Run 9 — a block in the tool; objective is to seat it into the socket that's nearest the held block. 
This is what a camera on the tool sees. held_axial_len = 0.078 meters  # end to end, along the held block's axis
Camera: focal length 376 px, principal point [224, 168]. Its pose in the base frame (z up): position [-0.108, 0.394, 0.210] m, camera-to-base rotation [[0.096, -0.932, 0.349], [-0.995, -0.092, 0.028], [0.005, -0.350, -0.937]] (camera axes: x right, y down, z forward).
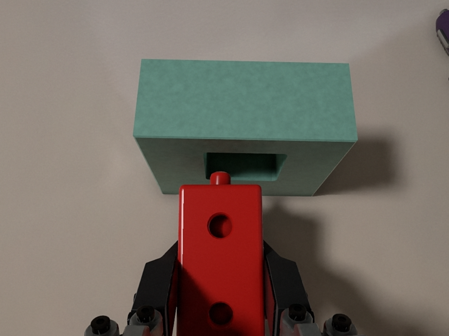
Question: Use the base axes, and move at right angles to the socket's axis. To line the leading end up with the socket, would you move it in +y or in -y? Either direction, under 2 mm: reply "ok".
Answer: -y
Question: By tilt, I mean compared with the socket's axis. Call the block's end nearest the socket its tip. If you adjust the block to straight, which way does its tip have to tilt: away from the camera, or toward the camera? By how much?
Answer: Away from the camera, 9 degrees
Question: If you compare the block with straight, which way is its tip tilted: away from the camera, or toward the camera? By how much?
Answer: Toward the camera, 9 degrees
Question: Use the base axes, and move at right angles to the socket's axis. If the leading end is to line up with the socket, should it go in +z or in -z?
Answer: -z
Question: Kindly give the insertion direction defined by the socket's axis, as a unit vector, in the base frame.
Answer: [1.00, 0.08, 0.00]
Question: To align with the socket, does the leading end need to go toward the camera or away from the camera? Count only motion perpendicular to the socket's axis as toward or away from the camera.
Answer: away
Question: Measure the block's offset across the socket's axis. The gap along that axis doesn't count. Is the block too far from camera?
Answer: No
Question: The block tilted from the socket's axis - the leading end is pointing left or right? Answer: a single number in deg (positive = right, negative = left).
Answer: -1
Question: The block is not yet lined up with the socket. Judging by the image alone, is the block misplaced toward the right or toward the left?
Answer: Toward the left
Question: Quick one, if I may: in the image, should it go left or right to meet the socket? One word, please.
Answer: right
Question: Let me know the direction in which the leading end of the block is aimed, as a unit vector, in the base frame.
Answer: [0.98, 0.10, 0.15]
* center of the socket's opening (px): [243, 168]
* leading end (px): [220, 172]
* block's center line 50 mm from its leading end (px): [220, 283]
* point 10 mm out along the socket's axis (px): [243, 187]
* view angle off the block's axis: 79 degrees
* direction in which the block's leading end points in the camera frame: [0.00, -0.98, 0.20]
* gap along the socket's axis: 4 mm
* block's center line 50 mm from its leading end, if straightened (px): [217, 283]
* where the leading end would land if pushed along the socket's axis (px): [220, 165]
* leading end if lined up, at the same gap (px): [243, 175]
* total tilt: 9 degrees
